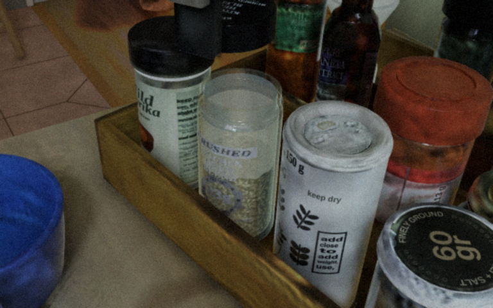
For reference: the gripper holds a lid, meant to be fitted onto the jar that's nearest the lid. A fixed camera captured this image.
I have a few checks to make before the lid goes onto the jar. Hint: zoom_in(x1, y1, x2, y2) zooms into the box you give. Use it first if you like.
zoom_in(110, 0, 330, 220)
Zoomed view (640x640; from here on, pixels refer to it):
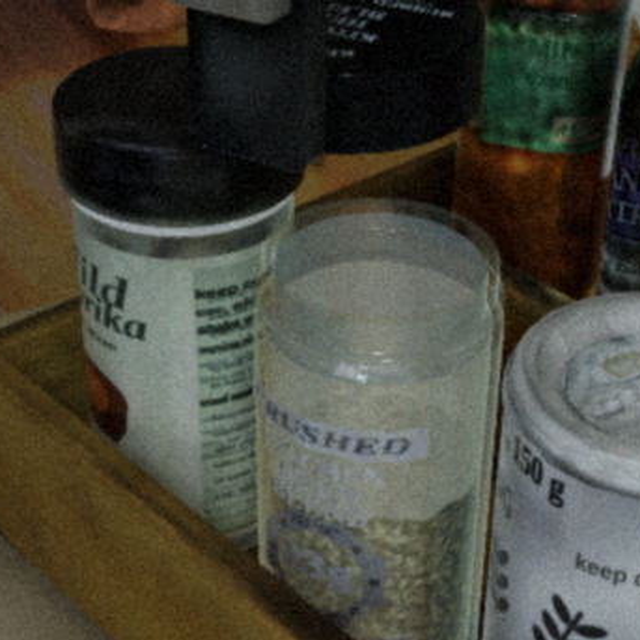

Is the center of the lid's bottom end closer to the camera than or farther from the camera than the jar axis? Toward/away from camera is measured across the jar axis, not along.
Farther

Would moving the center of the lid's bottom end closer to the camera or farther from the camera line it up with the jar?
Closer

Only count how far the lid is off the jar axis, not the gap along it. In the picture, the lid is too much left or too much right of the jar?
Too much left
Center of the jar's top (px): (380, 256)
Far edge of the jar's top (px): (380, 197)
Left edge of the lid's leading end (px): (199, 84)
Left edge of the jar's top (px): (259, 253)
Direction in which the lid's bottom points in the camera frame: [-0.04, 0.79, 0.61]
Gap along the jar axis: 30.7 mm
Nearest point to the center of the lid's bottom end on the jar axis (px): (385, 101)
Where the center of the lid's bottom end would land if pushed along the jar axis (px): (339, 242)
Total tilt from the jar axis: 0 deg
